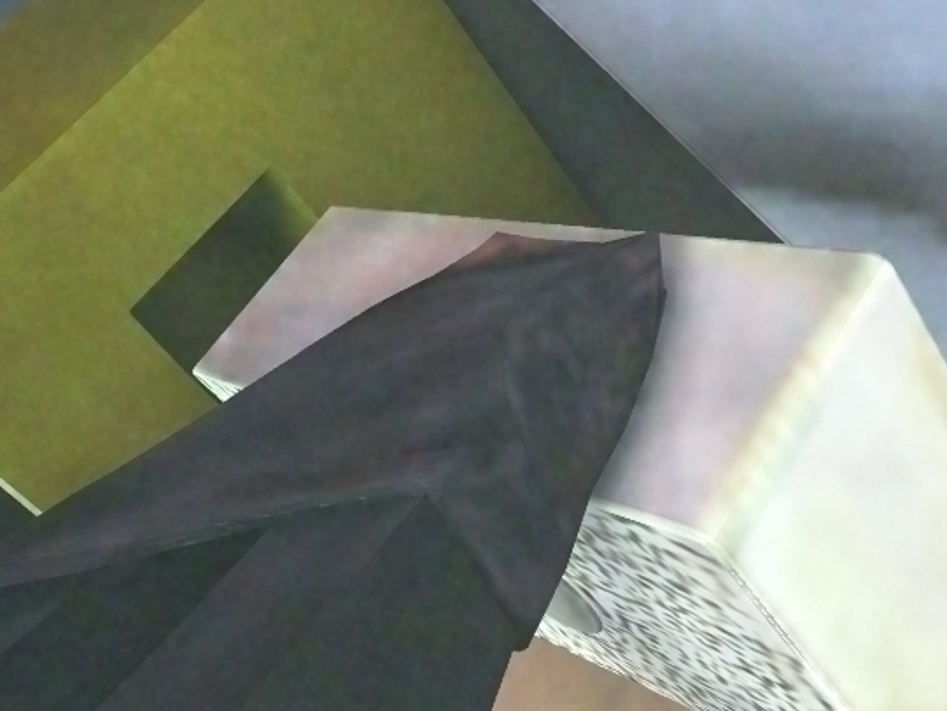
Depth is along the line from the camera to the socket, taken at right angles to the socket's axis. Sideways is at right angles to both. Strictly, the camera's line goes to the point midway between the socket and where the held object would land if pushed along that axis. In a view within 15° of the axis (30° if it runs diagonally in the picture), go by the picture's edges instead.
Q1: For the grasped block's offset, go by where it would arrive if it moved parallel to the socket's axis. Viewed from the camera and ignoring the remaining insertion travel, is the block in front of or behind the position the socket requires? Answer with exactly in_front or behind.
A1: in_front
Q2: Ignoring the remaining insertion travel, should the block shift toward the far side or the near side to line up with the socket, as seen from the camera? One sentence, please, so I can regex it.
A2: It should shift toward the far side.
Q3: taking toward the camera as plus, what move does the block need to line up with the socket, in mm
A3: -3.1 mm
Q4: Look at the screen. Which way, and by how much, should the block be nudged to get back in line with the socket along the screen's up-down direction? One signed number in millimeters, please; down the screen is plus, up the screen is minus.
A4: -1.7 mm
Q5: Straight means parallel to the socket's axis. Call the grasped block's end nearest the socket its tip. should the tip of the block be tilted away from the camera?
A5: no
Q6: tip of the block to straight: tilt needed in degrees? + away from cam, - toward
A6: -4°
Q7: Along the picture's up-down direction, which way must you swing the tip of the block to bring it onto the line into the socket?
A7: Upward
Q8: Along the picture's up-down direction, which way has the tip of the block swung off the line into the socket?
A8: Downward
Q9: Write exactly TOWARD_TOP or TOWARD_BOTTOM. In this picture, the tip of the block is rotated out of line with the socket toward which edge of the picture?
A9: TOWARD_BOTTOM
